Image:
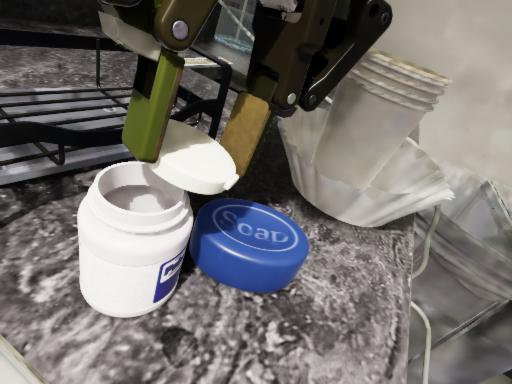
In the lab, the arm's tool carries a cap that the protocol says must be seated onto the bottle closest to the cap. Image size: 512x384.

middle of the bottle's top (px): (143, 185)
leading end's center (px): (185, 161)
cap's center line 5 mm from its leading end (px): (190, 152)
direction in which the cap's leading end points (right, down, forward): [-0.53, 0.73, 0.44]
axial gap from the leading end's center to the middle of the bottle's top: 11.3 mm
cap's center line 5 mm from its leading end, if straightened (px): (187, 151)
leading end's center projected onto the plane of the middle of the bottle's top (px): (181, 181)
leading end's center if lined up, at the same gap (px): (146, 163)
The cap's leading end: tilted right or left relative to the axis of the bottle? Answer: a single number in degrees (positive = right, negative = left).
-15
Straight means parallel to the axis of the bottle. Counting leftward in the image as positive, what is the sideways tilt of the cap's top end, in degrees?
-15°
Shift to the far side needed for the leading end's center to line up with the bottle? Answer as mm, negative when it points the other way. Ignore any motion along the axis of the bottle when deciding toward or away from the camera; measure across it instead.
-7.4
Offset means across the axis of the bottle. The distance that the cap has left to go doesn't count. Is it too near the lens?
No
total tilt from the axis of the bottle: 15°
